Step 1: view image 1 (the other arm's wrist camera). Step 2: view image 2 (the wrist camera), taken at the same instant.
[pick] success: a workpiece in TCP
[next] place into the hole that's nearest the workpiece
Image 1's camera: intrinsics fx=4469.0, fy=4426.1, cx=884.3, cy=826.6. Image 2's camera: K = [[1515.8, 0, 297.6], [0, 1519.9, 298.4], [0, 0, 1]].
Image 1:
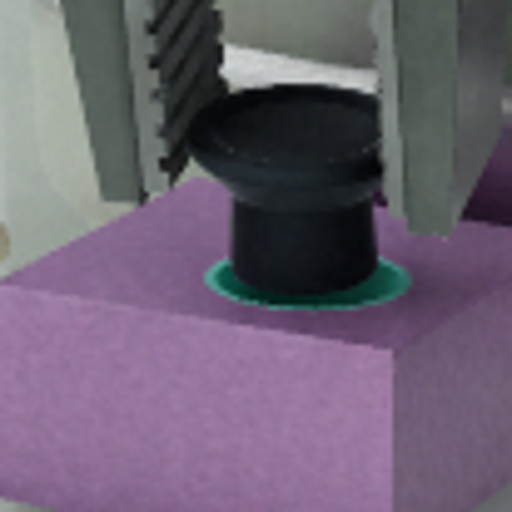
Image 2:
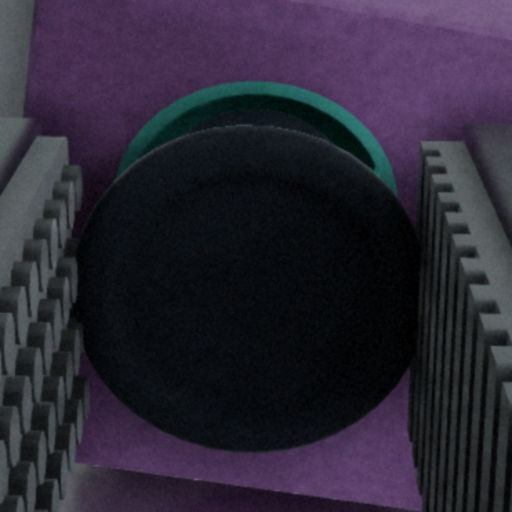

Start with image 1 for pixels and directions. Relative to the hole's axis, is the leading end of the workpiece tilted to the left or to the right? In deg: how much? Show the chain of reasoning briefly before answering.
Leading end at (304, 266)
10 mm back along its center line: (301, 183)
If it were straight, that would be at (304, 179)
The difference has a component of 2.7 px to the left
At about 9.19 px/mm, that's 2.7 / 9.19 = 0.3 mm
Its tail end leans asin(0.3 / 10) = 2° that way, so its leading end points to the right
Answer: 2° right
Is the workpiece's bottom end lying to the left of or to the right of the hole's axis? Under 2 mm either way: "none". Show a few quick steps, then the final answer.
Leading end at (304, 266), hole at (308, 279)
Gap along the axis ≈ 2.0 mm
Pushed straight in, it lands at (304, 283)
Its miss has a component of 4.3 px to the left
Scale that way ≈ 9.07 px/mm
Offset = 4.3 / 9.07 = 0.5 mm
Answer: none
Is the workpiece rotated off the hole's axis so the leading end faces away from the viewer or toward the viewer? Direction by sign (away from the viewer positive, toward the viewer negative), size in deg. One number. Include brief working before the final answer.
If it were straight, the workpiece would be seen about 72° from end-on
It's seen about 65° from end-on
Its tail end leans 72 - 65 = 7° toward the viewer, so its leading end points away from the viewer
Answer: 7
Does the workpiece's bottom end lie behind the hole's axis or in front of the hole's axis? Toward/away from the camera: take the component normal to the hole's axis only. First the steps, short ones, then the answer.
Image 1: leading end at (304, 266), hole at (308, 279)
Image 2: leading end at (255, 205), hole at (255, 210)
Let g be the gap along the axis, d the offset away from image 1's camera, and s the offset to the right in image 1
s ≈ -0.5 mm
In image 1 it looks 1.4 mm out along the axis: 0.95 g + 0.3 d = 1.4
In image 2 it looks -0.4 mm out along the axis: 0.52 g + 0.81 d + 0.26 s = -0.4
Solving: g = 2.0 mm, d = -1.6 mm
Answer: in front
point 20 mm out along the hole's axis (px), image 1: (308, 105)
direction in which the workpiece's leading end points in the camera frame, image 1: [-0.04, 0.85, 0.53]
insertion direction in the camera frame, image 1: [-0.05, 0.91, 0.41]
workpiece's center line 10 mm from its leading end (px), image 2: (252, 260)
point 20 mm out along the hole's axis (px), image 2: (251, 360)
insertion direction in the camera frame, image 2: [-0.01, -0.57, 0.82]
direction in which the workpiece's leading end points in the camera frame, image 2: [0.00, -0.45, 0.89]
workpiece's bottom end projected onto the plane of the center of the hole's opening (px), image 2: (255, 192)
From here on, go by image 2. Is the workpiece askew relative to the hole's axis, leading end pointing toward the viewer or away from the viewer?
away
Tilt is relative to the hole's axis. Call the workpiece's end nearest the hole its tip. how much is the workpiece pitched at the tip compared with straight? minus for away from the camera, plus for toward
-8°
